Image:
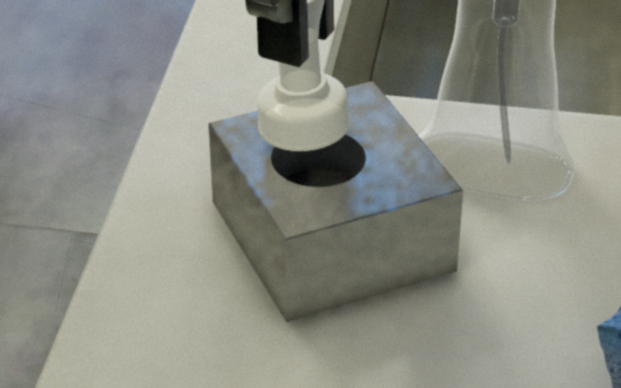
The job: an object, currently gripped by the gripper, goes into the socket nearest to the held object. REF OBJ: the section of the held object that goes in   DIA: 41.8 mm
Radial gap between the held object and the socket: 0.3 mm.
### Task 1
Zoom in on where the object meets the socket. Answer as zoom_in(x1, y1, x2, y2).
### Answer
zoom_in(210, 40, 420, 250)
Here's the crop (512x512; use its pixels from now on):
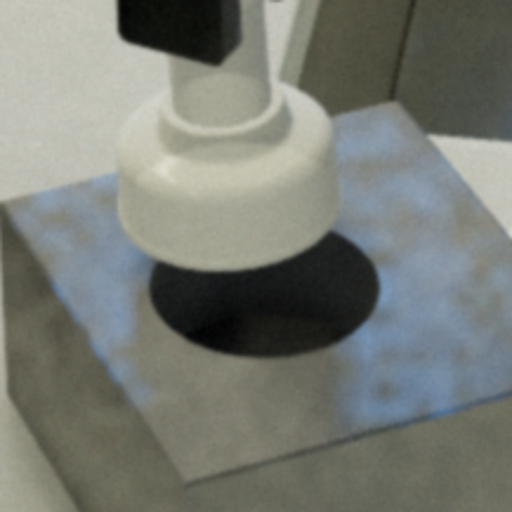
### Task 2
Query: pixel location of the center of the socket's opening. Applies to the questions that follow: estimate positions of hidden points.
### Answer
x=264, y=286
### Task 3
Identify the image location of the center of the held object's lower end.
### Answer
x=230, y=205
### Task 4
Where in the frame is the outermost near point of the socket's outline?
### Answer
x=265, y=358
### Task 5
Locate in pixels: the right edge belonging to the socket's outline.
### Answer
x=379, y=286
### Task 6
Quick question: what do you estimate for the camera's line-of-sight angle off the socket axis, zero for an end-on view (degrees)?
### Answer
53°
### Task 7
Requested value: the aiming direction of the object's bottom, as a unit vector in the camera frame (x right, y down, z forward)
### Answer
[0.07, 0.79, 0.61]
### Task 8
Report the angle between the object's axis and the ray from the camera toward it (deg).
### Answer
55°
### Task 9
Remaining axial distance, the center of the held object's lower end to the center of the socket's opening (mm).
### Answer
6.9 mm
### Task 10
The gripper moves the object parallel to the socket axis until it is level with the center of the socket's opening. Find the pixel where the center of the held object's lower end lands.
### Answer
x=230, y=235
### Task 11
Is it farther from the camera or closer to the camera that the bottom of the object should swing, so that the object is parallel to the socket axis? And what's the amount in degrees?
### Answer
Farther, 1°
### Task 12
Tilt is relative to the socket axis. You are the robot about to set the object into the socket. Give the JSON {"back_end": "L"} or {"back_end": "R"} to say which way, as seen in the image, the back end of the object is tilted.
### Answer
{"back_end": "L"}
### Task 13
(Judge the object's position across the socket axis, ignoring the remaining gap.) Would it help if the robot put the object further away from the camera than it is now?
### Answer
No
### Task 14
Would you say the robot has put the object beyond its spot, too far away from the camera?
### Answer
Yes
